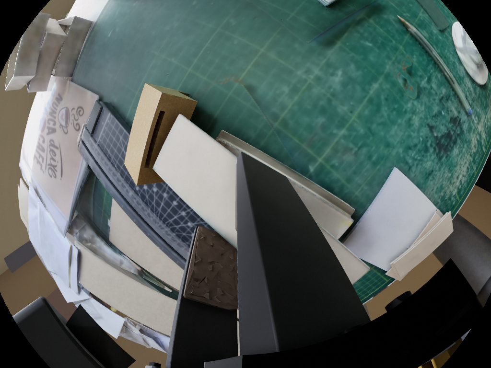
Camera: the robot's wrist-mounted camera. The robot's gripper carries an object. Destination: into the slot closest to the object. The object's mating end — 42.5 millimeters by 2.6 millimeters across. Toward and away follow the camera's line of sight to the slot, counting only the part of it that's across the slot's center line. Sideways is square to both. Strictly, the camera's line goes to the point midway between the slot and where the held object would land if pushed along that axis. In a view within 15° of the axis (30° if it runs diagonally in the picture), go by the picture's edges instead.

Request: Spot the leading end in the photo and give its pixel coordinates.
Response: (165, 142)

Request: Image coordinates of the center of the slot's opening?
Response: (153, 140)

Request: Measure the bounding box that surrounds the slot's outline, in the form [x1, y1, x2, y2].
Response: [144, 110, 165, 167]

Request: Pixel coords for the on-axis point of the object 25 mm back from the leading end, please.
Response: (189, 163)

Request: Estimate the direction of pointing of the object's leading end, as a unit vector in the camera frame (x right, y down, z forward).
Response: [-0.76, -0.62, 0.20]

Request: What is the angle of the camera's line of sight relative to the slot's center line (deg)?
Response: 36 deg

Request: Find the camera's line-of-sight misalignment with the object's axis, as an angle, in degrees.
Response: 51 deg

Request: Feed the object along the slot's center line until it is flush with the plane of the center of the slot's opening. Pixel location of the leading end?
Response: (158, 135)

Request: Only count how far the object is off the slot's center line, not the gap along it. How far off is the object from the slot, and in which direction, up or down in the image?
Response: 5 mm up

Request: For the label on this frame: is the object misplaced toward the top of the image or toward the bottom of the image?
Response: Top

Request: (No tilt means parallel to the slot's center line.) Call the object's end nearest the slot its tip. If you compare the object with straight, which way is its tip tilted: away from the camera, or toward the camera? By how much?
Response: Toward the camera, 12 degrees

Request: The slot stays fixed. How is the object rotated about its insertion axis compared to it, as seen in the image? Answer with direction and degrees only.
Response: clockwise 6 degrees

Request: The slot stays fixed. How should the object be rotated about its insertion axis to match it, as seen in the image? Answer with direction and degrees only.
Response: counterclockwise 6 degrees

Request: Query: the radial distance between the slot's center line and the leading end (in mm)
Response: 5 mm

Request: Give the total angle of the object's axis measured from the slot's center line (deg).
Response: 12 deg
